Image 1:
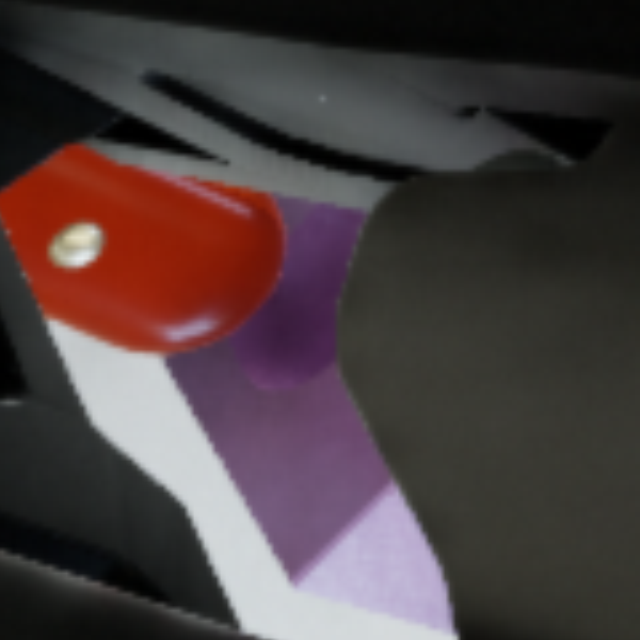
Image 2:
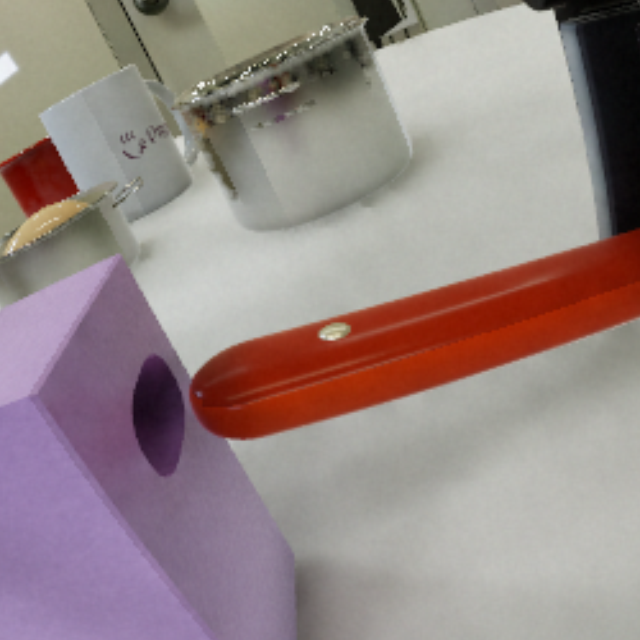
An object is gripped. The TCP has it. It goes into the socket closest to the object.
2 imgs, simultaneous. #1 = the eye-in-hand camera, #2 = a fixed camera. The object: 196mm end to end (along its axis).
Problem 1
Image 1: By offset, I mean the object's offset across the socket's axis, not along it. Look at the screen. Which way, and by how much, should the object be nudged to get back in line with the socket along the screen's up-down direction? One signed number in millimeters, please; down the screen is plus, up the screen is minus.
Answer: -2.8 mm
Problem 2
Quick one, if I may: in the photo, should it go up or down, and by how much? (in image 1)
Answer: Up, 2.8 mm
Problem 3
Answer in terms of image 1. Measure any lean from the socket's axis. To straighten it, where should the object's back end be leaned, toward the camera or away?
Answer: It should be leaned toward the camera.
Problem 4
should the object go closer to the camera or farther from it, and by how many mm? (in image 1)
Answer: closer to the camera, 4.3 mm
